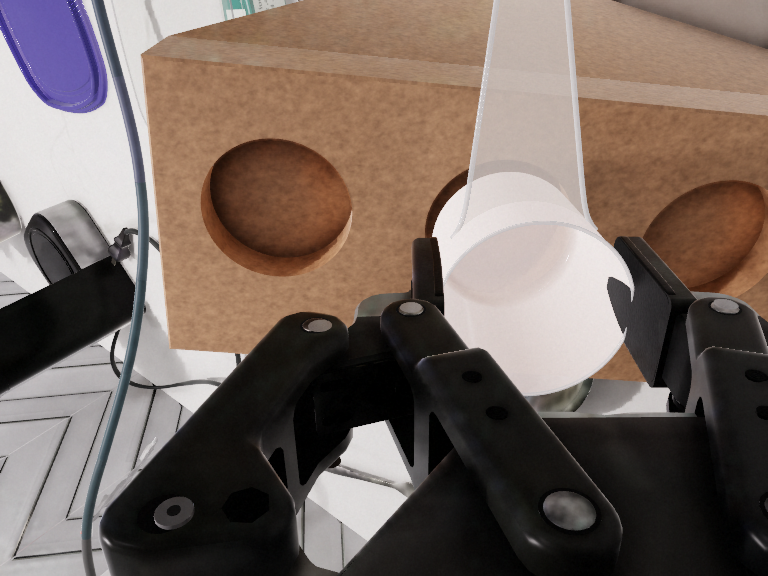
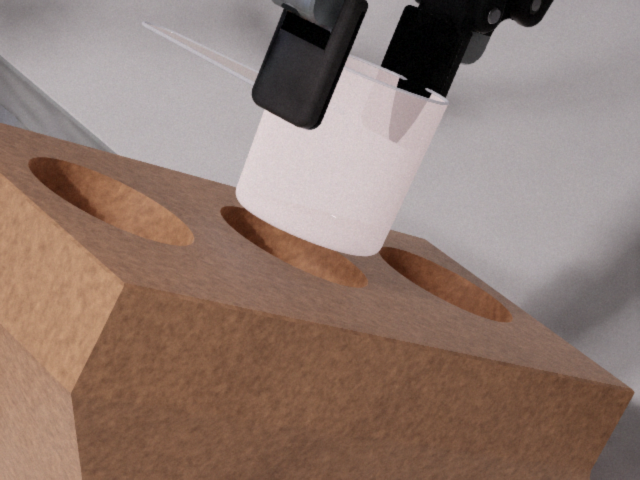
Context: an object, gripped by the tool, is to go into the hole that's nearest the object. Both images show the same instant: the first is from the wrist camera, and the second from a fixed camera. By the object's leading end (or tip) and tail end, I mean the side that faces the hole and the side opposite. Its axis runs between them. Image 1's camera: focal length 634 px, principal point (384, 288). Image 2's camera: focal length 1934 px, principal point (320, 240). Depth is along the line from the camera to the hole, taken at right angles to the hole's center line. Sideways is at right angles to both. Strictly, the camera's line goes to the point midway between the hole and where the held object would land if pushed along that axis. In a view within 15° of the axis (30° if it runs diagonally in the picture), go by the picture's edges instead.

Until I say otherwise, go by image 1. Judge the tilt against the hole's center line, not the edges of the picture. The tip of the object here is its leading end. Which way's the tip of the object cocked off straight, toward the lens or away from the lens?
Away
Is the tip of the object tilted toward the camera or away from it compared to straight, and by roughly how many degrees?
Away from the camera, 5°
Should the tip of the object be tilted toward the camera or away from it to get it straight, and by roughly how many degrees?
Toward the camera, 5°
